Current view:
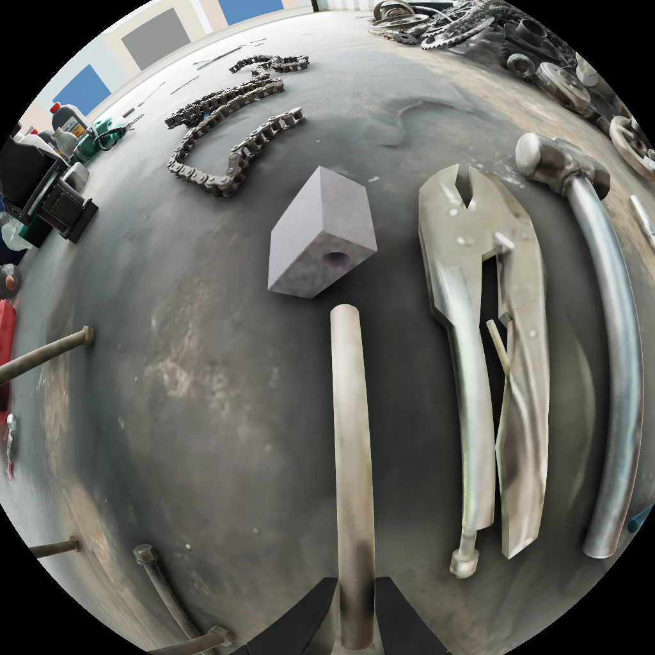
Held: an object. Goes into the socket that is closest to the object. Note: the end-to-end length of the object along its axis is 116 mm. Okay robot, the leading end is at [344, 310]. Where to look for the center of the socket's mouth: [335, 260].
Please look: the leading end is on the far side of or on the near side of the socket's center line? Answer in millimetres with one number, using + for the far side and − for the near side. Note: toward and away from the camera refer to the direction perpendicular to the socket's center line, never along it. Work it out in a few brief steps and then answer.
Leading end at [344, 310], socket at [335, 260]
Gap along the axis ≈ 19.5 mm
Pushed straight in, it lands at [340, 263]
Its miss has a component of 3.4 px to the far side
Scale that way ≈ 1.36 px/mm
Offset = 3.4 / 1.36 = 2.5 mm
Final answer: 2.5
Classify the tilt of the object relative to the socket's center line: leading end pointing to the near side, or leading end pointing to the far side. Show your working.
If it were straight, the object would be seen about 69° from end-on
It's seen about 56° from end-on
Its back end leans 69 - 56 = 13° to the near side, so its leading end points to the far side
Final answer: far side
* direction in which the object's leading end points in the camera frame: [-0.03, -0.86, 0.51]
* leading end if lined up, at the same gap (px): [338, 308]
